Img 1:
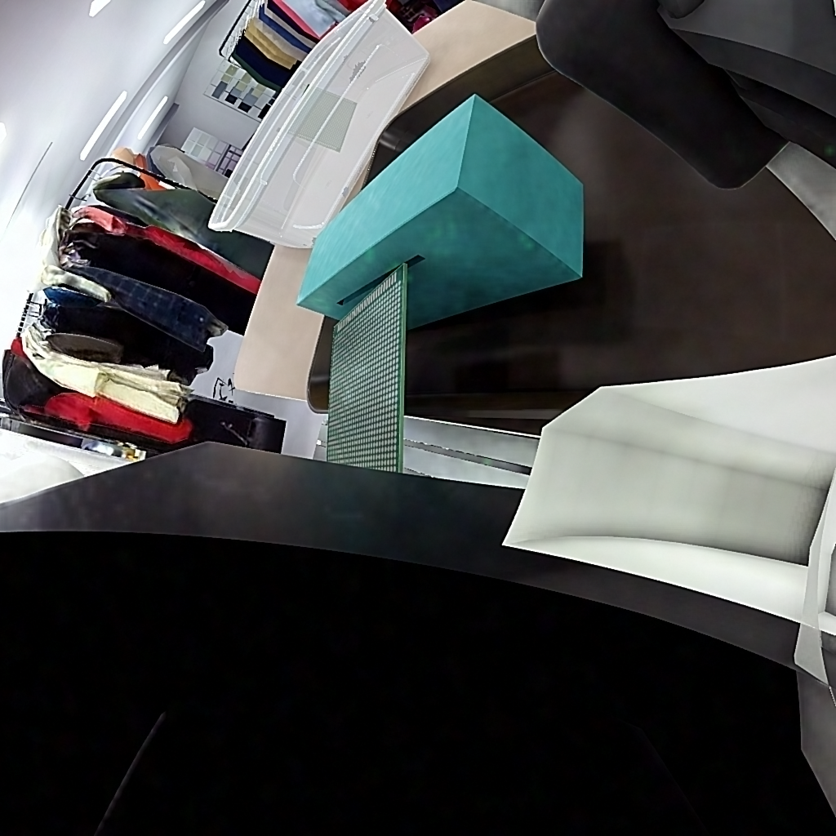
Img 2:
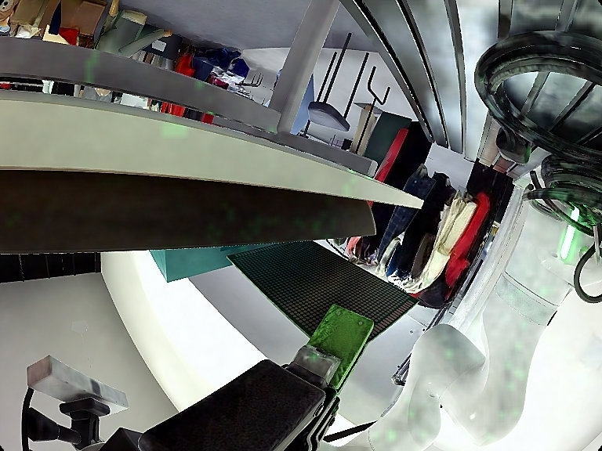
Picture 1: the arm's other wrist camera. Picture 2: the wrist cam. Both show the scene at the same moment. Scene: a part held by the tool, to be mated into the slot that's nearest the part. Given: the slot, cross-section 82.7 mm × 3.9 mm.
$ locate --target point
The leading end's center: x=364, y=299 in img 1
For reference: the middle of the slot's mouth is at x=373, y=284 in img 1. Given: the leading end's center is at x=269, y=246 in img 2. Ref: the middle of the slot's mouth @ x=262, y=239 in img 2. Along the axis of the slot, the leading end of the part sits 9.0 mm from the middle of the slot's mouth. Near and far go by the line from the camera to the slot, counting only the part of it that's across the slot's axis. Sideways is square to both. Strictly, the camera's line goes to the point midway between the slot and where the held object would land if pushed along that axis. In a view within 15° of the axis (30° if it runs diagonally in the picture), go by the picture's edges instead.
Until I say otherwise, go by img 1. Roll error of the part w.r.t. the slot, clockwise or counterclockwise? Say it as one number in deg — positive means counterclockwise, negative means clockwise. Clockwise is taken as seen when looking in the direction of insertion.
4
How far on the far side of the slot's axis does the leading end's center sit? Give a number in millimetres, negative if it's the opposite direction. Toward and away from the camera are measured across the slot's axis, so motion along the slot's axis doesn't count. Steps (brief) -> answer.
Img 1: leading end at x=364, y=299, slot at x=373, y=284
Img 2: leading end at x=269, y=246, slot at x=262, y=239
Let g be the gap along the axis, d the offset away from img 1's camera, and s the offset to the right in img 1
s ≈ -2.4 mm
In img 1 it looks 8.5 mm out along the axis: 0.91 g + 0.42 d = 8.5
In img 2 it looks 0.4 mm across the axis (down is positive): -0.87 d - 0.49 s = 0.4
Solving: g = 8.9 mm, d = 0.9 mm
=> 0.9
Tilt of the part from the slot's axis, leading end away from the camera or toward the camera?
Away
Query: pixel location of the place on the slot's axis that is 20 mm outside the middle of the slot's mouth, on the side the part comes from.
x=364, y=321
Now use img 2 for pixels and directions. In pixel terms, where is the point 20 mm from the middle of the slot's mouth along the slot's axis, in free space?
x=277, y=251
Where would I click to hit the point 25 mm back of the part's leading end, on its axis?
x=287, y=258
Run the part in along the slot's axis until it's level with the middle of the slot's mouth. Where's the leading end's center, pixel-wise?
x=263, y=241
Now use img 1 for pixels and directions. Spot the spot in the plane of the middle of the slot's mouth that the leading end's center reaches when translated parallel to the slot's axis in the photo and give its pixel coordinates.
x=368, y=283
